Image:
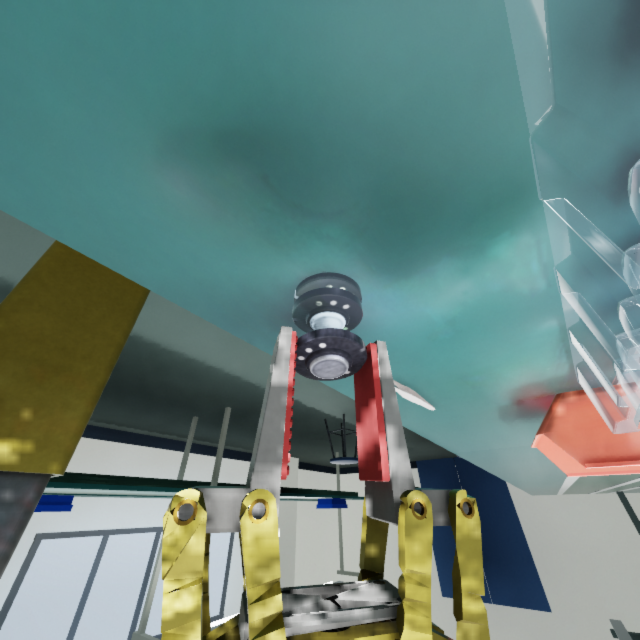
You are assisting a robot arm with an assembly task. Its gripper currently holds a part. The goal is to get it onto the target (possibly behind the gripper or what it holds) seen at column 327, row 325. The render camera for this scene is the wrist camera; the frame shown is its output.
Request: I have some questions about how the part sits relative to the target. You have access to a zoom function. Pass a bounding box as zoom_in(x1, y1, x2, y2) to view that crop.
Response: zoom_in(250, 290, 380, 420)
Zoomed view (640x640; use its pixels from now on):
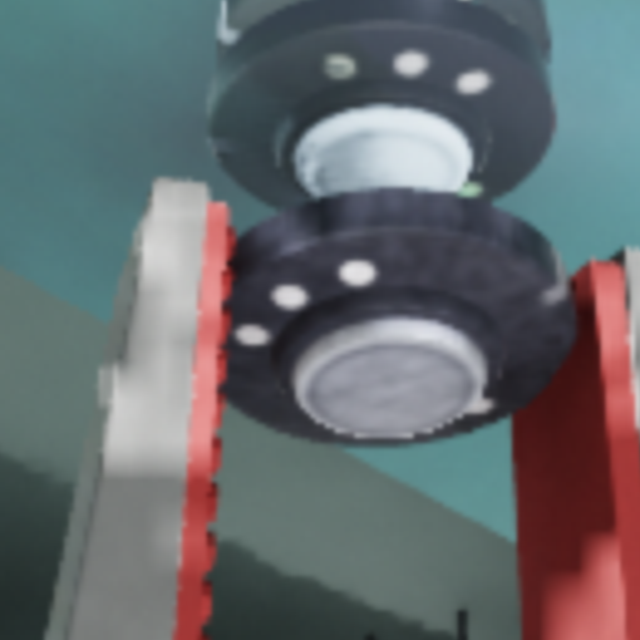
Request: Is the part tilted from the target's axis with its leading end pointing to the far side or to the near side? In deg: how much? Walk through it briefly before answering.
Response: If it were straight, the part would be seen about 62° from end-on
It's seen about 54° from end-on
Its rear end leans 62 - 54 = 8° to the near side, so its leading end points to the far side
So: far side, 8°
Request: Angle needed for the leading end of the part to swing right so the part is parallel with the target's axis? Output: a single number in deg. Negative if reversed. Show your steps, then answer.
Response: Leading end at [384, 306]
10 mm back along its center line: [390, 393]
If it were straight, that would be at [387, 401]
The difference has a component of 3.4 px right
At about 10.72 px/mm, that's 3.4 / 10.72 = 0.3 mm
Its rear end leans asin(0.3 / 10) = 2° that way, so its leading end points left
So: 2
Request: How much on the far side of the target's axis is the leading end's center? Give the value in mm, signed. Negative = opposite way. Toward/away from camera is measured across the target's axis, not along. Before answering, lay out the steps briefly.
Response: Leading end at [384, 306], target at [382, 175]
Gap along the axis ≈ 13.6 mm
Pushed straight on, it lands at [381, 191]
Its miss has a component of 15.7 px to the far side
Scale that way ≈ 5.38 px/mm
Offset = 15.7 / 5.38 = 2.9 mm
So: 2.9
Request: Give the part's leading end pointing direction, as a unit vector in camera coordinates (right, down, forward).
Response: [-0.03, -0.73, 0.68]
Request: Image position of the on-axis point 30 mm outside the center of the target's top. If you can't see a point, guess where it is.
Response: [391, 454]
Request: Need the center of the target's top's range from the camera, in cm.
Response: 13.4 cm
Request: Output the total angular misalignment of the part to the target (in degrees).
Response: 8°
